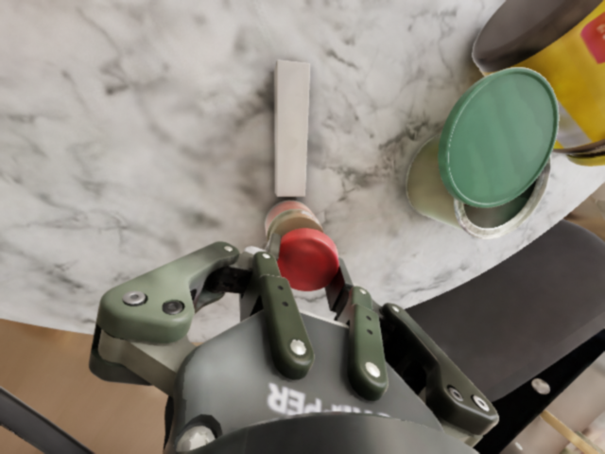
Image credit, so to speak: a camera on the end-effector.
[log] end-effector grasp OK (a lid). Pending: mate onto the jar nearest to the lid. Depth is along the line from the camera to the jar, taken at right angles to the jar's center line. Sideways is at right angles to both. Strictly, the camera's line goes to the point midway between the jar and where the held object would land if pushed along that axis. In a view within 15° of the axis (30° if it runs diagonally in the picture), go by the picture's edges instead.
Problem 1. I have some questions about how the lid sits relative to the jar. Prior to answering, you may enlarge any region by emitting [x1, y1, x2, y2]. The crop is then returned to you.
[240, 200, 360, 320]
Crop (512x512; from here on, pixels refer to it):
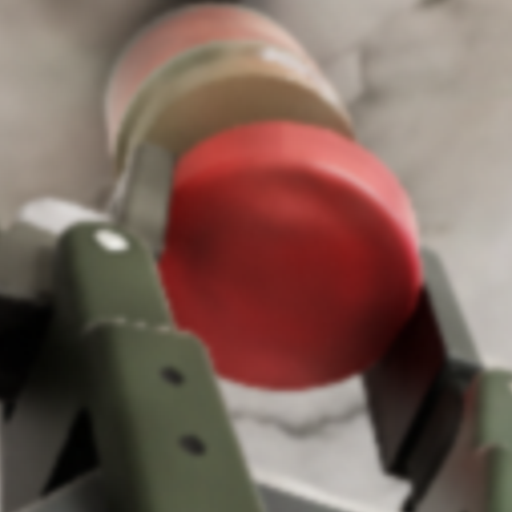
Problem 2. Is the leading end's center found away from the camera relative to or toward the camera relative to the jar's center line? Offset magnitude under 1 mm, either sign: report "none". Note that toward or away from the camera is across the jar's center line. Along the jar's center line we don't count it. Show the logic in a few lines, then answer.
Leading end at [282, 241], jar at [249, 189]
Gap along the axis ≈ 9.0 mm
Pushed straight on, it lands at [270, 218]
Its miss has a component of 35.5 px away from the camera
Scale that way ≈ 5.25 px/mm
Offset = 35.5 / 5.25 = 6.8 mm
So: Away
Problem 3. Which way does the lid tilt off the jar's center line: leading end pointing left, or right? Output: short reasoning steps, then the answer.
Leading end at [282, 241]
10 mm back along its center line: [281, 277]
If it were straight, that would be at [297, 268]
The difference has a component of 18.5 px left
At about 6.47 px/mm, that's 18.5 / 6.47 = 2.9 mm
Its back end leans asin(2.9 / 10) = 17° that way, so its leading end points right
So: Right
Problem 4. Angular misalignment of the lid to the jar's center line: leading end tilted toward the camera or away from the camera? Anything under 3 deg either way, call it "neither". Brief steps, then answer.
Leading end at [282, 241]
10 mm back along its center line: [281, 277]
If it were straight, that would be at [297, 268]
The difference has a component of 0.7 px away from the camera
At about 5.62 px/mm, that's 0.7 / 5.62 = 0.1 mm
Its back end leans asin(0.1 / 10) = 1° that way, so its leading end points toward the camera
So: neither
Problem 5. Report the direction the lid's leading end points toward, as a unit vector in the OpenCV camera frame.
[0.04, -0.44, 0.89]
